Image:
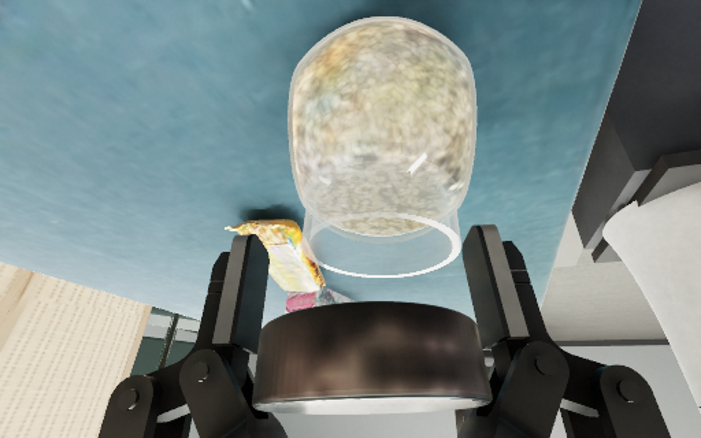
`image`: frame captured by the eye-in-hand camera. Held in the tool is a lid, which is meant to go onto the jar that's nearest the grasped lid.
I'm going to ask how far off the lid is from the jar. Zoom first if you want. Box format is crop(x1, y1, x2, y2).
crop(170, 38, 570, 438)
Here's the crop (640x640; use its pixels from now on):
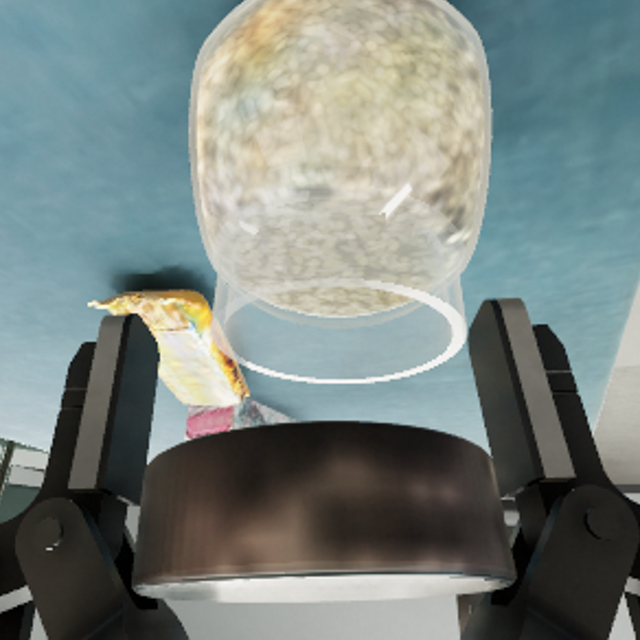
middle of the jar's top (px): (335, 341)
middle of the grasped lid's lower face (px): (316, 476)
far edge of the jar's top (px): (334, 383)
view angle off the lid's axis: 76°
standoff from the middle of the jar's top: 33 mm
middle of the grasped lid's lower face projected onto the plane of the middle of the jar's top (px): (319, 325)

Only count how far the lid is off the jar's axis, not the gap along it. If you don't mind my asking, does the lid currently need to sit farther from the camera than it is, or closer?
farther

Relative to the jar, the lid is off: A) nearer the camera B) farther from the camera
A

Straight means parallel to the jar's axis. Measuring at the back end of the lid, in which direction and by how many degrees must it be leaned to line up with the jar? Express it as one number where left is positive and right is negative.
+4°

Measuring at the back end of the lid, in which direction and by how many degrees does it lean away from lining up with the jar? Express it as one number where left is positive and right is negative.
-4°

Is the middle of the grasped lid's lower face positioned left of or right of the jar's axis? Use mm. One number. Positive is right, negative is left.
-4

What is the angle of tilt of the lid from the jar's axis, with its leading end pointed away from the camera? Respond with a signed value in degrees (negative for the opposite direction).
4
